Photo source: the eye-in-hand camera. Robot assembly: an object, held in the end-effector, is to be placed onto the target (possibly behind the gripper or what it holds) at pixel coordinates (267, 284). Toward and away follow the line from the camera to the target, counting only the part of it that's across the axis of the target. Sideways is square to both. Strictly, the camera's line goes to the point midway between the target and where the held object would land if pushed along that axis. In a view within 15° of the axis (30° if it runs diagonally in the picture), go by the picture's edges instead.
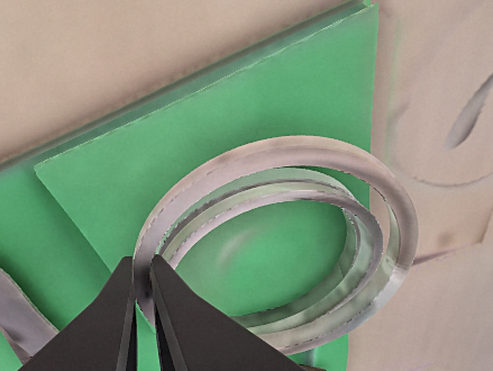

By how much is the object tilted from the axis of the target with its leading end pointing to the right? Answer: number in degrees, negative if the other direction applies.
1
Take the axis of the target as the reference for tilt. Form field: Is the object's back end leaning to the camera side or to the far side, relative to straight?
The back end leans 3° to the camera side.
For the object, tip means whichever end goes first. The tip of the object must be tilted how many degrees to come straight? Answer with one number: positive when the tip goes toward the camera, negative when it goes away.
+3°
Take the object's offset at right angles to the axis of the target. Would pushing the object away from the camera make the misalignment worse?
No
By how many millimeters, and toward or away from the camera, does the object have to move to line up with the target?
22.7 mm away from the camera.
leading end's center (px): (267, 262)
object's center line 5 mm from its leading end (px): (273, 273)
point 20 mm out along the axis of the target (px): (290, 328)
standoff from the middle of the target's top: 9.5 mm
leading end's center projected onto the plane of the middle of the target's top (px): (257, 242)
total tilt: 4°
